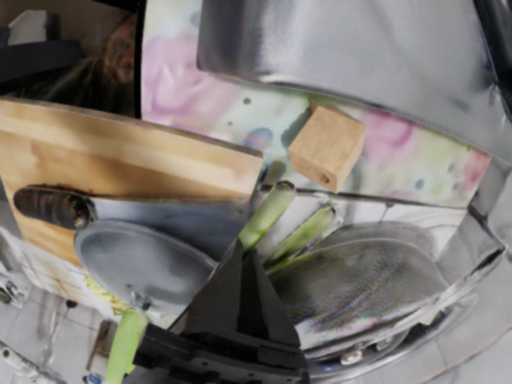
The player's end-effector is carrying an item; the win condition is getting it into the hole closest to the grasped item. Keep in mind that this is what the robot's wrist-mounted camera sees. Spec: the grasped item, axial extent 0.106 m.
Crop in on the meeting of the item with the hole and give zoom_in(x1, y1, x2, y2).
zoom_in(230, 120, 360, 250)
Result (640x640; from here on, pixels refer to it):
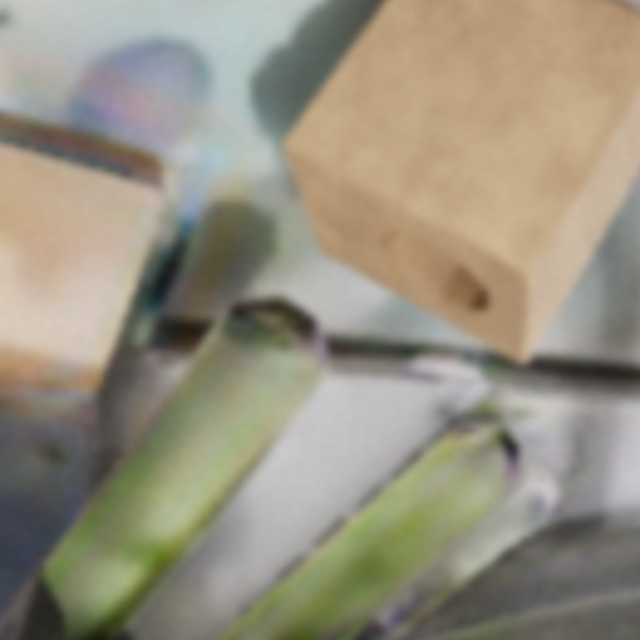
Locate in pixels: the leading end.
(301, 308)
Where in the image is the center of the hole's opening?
(434, 272)
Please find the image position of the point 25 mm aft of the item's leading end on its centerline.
(191, 460)
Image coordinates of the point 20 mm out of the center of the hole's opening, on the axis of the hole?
(349, 401)
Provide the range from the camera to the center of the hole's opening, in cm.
14.0 cm
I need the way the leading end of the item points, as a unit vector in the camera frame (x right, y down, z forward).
[0.57, -0.81, -0.14]
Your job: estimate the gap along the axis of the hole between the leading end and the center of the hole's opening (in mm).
12 mm
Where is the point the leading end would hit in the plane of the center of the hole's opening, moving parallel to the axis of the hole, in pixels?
(349, 238)
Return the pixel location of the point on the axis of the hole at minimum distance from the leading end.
(385, 347)
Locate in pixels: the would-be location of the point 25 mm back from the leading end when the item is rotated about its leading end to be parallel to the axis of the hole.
(191, 464)
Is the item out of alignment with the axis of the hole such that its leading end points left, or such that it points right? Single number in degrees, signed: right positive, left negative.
1
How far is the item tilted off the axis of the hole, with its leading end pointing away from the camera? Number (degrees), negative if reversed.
-15
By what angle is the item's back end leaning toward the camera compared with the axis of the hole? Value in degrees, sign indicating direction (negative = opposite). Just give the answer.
-15
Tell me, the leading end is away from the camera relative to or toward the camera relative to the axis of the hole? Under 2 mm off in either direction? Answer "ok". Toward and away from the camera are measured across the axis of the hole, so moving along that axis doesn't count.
Away
